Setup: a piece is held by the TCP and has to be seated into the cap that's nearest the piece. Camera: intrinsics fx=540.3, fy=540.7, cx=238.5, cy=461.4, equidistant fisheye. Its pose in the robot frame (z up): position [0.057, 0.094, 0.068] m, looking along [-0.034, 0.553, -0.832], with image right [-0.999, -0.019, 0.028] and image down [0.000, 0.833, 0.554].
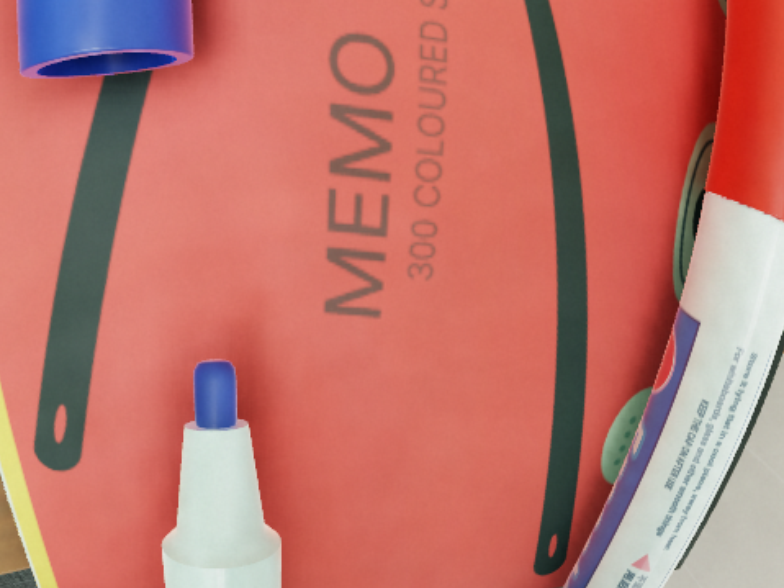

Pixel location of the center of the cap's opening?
(106, 64)
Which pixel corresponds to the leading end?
(214, 360)
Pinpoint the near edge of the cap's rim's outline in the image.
(99, 54)
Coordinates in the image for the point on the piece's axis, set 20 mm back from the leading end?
(221, 559)
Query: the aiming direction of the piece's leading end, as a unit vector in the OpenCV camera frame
[-0.03, -0.96, -0.28]
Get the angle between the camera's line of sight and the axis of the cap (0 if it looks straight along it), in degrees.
81°
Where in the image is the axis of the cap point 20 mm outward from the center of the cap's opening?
(121, 274)
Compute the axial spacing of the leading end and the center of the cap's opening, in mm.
28 mm
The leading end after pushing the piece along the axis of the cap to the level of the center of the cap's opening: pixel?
(203, 49)
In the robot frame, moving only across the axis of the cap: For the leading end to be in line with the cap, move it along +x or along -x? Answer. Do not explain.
+x
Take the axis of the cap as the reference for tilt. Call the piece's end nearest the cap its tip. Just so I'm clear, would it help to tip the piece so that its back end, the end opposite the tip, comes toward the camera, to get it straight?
No
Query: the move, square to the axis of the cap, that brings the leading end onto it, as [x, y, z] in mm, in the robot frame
[8.5, 0.3, -4.2]
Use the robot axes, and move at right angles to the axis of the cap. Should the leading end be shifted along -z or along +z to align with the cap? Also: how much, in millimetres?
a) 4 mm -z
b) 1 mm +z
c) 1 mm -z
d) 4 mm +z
a
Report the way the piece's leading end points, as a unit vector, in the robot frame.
[0.04, -0.95, -0.30]
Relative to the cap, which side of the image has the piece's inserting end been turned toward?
Right
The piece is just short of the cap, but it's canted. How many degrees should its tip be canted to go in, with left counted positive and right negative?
+2°
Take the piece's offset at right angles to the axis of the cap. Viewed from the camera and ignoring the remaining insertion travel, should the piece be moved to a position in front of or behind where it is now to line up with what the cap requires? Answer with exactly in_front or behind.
behind
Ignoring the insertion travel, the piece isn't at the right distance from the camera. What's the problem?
It's too close to the camera.
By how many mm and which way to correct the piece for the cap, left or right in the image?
8 mm left
